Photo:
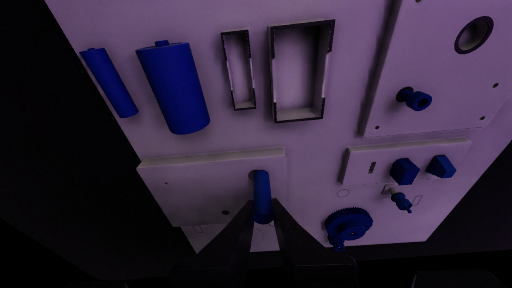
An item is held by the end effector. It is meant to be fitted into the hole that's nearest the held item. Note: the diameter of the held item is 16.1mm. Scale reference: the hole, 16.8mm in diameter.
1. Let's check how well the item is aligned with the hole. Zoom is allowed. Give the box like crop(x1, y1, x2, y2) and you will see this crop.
crop(210, 130, 310, 230)
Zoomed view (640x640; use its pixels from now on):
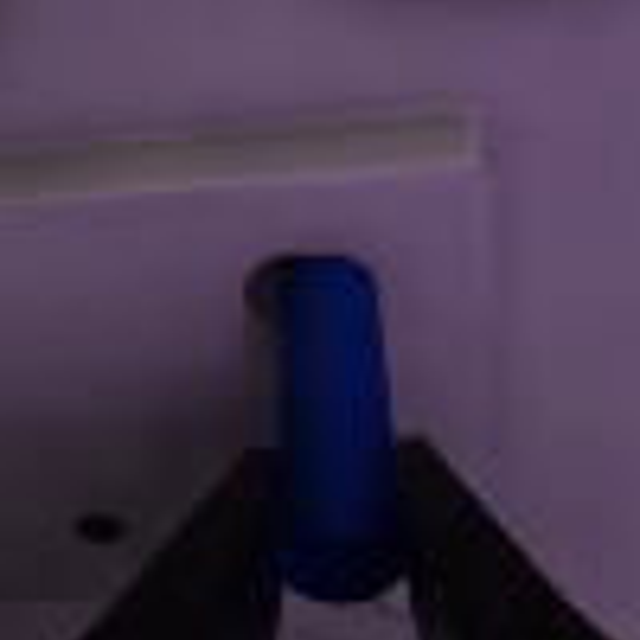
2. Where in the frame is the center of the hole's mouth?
(295,293)
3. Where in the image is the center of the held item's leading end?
(327,289)
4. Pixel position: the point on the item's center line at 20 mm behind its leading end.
(333,387)
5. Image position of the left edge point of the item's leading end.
(277,291)
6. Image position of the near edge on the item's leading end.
(326,252)
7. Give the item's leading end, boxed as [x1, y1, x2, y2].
[277, 252, 378, 325]
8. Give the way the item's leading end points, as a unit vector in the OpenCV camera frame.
[-0.02, -0.57, 0.82]
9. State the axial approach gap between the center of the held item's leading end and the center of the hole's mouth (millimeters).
2
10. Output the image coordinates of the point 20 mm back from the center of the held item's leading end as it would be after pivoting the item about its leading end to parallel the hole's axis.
(333,387)
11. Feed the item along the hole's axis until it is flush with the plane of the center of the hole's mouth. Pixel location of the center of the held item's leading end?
(327,282)
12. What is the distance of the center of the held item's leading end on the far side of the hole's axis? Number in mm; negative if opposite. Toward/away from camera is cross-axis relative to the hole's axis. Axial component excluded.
-2
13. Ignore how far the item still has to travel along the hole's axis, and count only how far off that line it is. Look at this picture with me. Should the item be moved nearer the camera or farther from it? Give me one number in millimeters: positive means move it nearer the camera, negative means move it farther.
-2 mm
